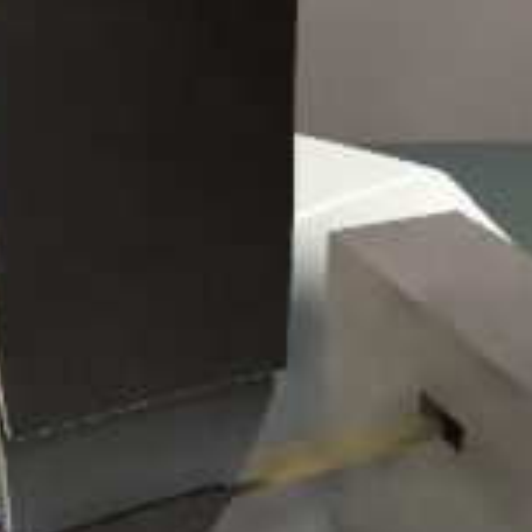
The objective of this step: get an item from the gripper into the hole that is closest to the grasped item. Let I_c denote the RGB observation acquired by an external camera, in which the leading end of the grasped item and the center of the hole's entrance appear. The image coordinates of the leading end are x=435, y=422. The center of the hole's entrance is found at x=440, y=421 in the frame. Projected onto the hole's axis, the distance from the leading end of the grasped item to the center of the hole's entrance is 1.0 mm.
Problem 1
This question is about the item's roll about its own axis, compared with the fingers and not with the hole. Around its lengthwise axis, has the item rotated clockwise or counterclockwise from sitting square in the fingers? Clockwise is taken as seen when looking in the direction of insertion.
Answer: Counterclockwise
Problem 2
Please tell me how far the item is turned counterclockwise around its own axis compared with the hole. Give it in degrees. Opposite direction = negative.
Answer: 16
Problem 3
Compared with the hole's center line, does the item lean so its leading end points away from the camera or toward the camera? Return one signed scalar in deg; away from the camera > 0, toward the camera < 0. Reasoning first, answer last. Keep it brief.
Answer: Leading end at x=435, y=422
30 mm back along its center line: x=257, y=471
If it were straight, that would be at x=258, y=478
The difference has a component of 1.3 px toward the camera
At about 1.97 px/mm, that's 1.3 / 1.97 = 0.7 mm
Its tail end leans asin(0.7 / 30) = 1° that way, so its leading end points away from the camera
Final answer: 1
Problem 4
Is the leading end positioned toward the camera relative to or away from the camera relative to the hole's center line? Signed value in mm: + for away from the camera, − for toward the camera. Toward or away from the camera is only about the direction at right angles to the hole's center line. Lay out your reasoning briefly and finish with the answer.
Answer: Leading end at x=435, y=422, hole at x=440, y=421
Gap along the axis ≈ 1.0 mm
Pushed straight in, it lands at x=441, y=421
Its miss has a component of 0.5 px toward the camera
Scale that way ≈ 3.01 px/mm
Offset = 0.5 / 3.01 = 0.2 mm
Final answer: -0.2
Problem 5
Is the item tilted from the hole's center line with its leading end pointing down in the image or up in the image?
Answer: Down
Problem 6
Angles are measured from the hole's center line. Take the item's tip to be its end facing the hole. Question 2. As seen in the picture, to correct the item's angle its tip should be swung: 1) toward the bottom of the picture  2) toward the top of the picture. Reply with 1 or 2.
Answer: 2
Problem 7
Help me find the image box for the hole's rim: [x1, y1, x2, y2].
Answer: [418, 388, 464, 455]
